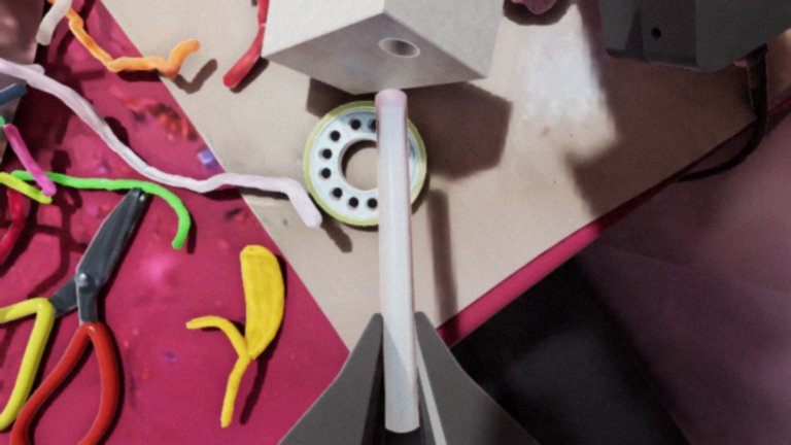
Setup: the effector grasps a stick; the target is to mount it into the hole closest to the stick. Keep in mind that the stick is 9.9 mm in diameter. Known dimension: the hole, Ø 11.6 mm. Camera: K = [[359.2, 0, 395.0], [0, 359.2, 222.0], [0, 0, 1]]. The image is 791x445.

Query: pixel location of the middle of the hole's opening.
[399, 48]

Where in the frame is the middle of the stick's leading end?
[390, 97]

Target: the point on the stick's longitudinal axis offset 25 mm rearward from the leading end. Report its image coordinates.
[393, 172]

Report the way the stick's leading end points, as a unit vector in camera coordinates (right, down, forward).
[-0.03, -0.99, 0.16]

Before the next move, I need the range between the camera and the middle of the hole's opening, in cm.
12.2 cm

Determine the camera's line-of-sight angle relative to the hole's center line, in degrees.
69

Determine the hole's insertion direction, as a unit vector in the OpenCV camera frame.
[0.19, -0.98, -0.08]

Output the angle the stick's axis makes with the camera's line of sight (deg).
61

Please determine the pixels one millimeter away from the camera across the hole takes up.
1.3

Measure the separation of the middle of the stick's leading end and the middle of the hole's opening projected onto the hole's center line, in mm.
13.7

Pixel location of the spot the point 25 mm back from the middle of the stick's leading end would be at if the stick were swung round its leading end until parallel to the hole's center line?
[376, 174]

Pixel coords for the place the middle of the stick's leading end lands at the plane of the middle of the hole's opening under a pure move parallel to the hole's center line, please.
[399, 53]

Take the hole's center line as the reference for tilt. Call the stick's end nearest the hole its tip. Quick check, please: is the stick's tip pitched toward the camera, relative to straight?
No

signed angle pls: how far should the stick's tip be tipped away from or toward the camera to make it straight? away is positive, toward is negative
-15°

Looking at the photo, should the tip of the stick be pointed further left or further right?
It should be pointed further right.

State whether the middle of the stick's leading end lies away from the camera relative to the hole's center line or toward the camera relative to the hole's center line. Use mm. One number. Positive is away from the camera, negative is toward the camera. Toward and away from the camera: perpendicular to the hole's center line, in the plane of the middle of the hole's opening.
4.3

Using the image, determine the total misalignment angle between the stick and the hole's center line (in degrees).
19
